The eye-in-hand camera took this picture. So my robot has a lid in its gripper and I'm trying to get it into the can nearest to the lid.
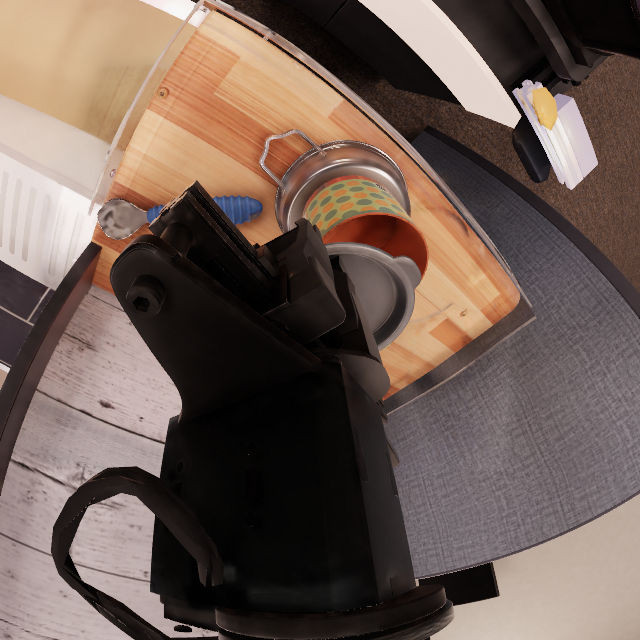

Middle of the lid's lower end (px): x=335, y=304
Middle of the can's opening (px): x=371, y=268
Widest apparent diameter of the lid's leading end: 127 px
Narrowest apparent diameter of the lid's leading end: 96 px
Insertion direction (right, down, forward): [-0.09, -0.70, 0.71]
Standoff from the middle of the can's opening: 30 mm
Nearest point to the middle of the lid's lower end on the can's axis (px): x=385, y=307
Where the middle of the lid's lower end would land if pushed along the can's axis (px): x=327, y=264

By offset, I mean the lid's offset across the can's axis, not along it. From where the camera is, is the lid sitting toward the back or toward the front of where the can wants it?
front

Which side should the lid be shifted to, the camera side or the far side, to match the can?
The far side, 10 mm.

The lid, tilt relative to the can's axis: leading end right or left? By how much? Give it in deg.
1° left
